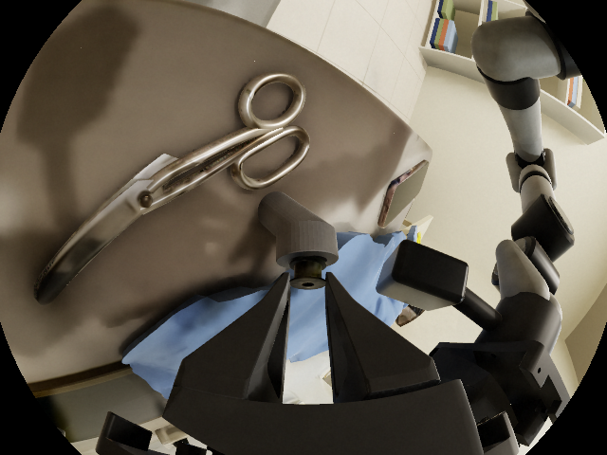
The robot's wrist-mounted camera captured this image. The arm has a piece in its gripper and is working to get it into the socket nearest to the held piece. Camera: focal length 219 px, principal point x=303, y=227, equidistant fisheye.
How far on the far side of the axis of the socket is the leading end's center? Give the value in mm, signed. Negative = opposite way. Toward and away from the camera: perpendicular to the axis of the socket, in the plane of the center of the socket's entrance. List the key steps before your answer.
Leading end at x=308, y=264, socket at x=307, y=261
Gap along the axis ≈ 2.5 mm
Pushed straight in, it lands at x=307, y=260
Its miss has a component of 1.4 px to the near side
Scale that way ≈ 0.53 px/mm
Offset = 1.4 / 0.53 = 2.6 mm
Final answer: -2.6
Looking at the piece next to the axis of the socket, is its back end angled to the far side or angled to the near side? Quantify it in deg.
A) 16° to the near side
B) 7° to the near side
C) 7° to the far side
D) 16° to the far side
B
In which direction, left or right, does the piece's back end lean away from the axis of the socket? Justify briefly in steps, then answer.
Leading end at x=308, y=264
10 mm back along its center line: x=307, y=281
If it were straight, that would be at x=309, y=282
The difference has a component of 1.0 px left
At about 1.86 px/mm, that's 1.0 / 1.86 = 0.5 mm
Its back end leans asin(0.5 / 10) = 3° that way, so its leading end points right
Final answer: left
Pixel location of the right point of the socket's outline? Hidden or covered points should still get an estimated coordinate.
x=327, y=260
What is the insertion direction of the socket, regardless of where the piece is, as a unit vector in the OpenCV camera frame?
[-0.04, -0.90, 0.44]
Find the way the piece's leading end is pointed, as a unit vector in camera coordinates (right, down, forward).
[0.01, -0.84, 0.55]
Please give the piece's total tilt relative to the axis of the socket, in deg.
8°
